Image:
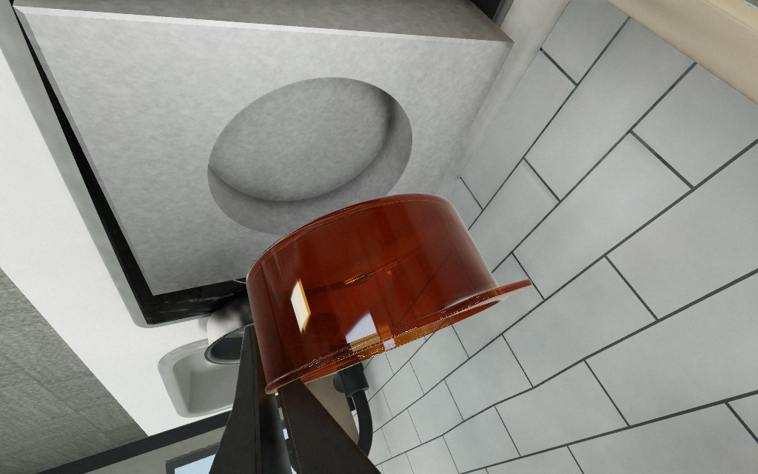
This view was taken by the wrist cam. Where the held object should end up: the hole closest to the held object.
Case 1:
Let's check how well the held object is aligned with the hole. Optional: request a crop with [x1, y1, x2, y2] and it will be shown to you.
[140, 0, 530, 390]
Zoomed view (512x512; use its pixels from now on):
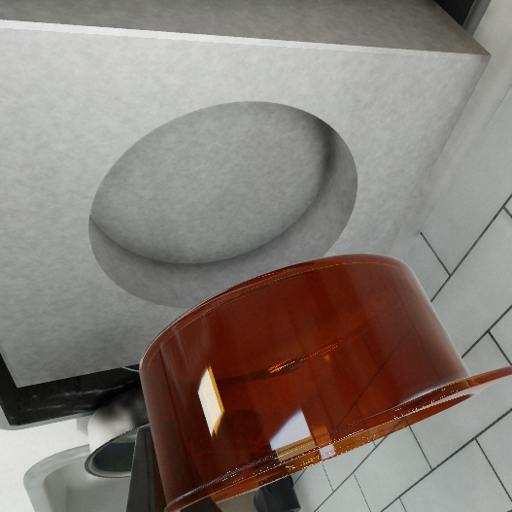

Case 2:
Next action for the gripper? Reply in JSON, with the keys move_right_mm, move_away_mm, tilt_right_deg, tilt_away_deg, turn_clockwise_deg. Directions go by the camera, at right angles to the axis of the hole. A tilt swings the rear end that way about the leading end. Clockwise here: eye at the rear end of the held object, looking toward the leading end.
{"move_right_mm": -1.2, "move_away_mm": -4.6, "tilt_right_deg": 2, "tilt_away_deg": -12, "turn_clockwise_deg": 0}
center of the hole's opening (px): [235, 225]
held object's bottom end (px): [280, 324]
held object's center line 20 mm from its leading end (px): [304, 388]
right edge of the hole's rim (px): [357, 177]
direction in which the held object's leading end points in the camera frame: [-0.36, -0.88, 0.31]
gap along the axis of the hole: 37 mm
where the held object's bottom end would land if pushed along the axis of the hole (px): [242, 233]
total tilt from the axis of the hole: 12°
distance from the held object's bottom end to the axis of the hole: 5 mm
